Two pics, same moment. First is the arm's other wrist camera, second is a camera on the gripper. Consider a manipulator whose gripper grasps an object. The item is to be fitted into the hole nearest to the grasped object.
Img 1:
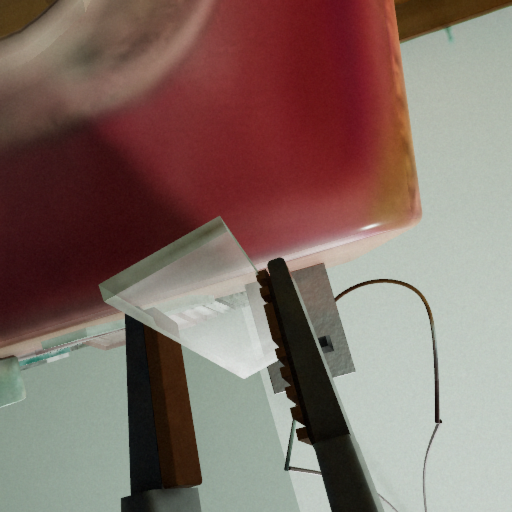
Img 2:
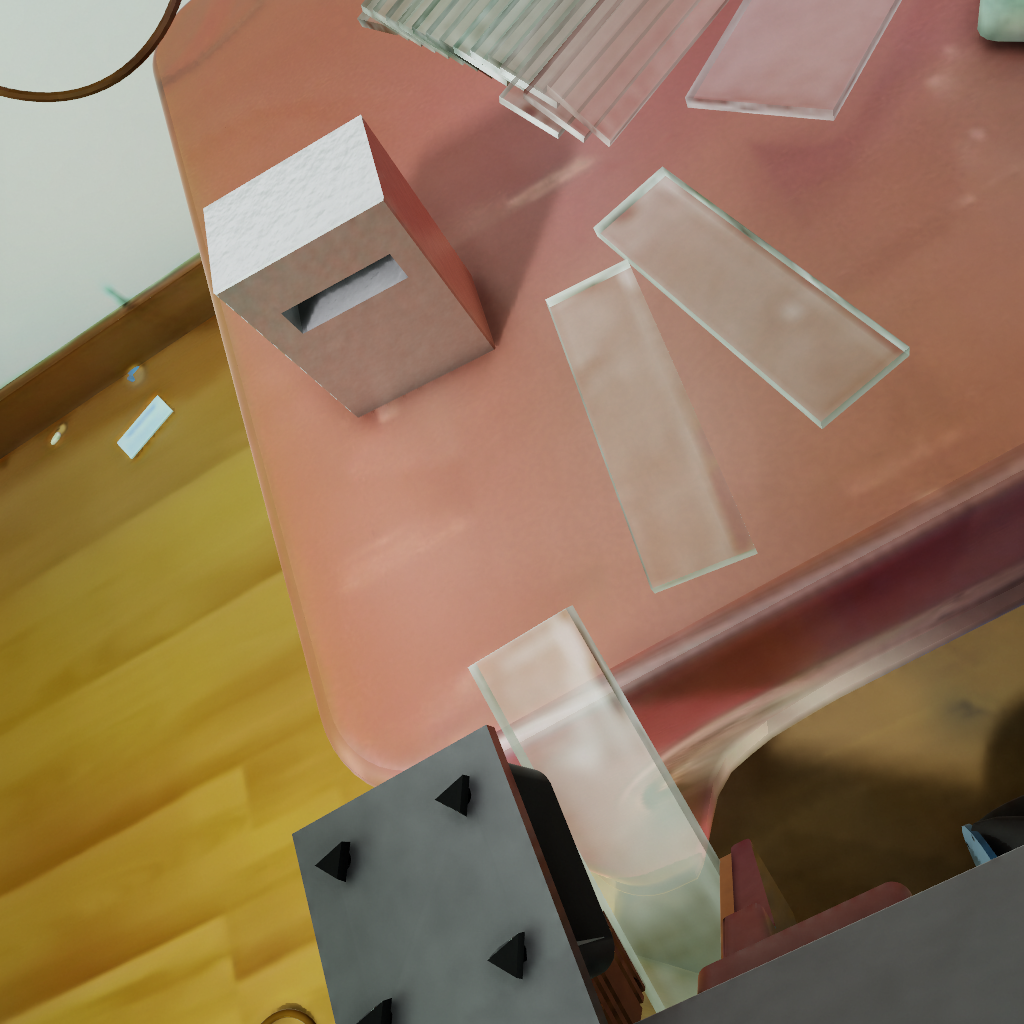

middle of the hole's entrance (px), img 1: (304, 350)
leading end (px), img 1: (273, 356)
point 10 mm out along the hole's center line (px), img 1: (305, 352)
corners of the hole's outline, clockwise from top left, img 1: (275, 349), (329, 334), (334, 350), (279, 366)
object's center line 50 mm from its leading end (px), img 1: (230, 320)
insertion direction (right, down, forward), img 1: [0.03, 0.08, 1.00]
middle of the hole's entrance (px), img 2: (344, 295)
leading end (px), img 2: (519, 636)
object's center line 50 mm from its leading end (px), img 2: (646, 861)
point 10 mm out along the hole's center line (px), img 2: (351, 324)
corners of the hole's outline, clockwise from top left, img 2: (280, 313), (389, 253), (408, 277), (302, 333)
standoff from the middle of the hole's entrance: 96 mm
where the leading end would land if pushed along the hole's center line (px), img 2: (422, 299)
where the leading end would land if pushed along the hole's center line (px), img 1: (272, 333)
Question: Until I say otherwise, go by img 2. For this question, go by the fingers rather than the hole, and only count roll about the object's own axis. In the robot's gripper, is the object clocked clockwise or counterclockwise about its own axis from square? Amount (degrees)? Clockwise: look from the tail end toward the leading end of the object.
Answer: counterclockwise, 11.7°
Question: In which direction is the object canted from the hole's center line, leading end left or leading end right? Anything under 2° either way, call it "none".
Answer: left
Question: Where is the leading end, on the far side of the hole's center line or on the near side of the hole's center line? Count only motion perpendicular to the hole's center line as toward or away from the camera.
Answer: far side
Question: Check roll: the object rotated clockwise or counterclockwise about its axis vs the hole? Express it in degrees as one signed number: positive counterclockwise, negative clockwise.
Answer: 12.9
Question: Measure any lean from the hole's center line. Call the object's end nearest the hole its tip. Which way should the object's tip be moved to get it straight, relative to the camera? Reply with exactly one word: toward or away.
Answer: away
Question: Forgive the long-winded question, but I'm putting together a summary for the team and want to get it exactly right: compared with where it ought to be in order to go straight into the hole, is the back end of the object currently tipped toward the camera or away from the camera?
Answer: Away
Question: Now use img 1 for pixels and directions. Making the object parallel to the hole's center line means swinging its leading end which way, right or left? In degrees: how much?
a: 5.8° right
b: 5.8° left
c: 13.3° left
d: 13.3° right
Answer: c
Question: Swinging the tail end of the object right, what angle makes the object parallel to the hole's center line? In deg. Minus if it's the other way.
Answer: 13.3
